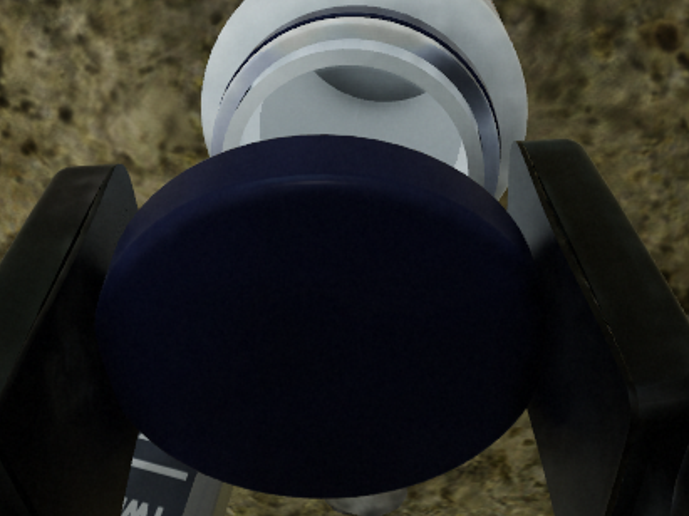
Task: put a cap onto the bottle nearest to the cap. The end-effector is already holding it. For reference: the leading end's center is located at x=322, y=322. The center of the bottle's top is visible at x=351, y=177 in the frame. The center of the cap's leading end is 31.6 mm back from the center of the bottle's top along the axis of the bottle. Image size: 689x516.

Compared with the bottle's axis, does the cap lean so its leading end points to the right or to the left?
left

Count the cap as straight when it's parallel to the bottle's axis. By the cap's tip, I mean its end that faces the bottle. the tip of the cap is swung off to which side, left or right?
left

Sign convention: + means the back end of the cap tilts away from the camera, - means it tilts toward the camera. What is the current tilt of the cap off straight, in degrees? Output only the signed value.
+8

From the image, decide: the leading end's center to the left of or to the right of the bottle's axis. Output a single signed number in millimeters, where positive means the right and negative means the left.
0.0

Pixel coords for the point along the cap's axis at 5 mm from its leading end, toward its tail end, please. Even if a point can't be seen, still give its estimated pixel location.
x=322, y=362

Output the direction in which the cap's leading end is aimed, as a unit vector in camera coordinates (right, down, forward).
[-0.01, -0.60, 0.80]

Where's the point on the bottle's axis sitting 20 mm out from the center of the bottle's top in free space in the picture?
x=335, y=257

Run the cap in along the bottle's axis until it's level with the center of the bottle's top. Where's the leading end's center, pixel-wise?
x=350, y=177

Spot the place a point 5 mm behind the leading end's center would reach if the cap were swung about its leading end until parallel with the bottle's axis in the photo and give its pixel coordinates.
x=316, y=355
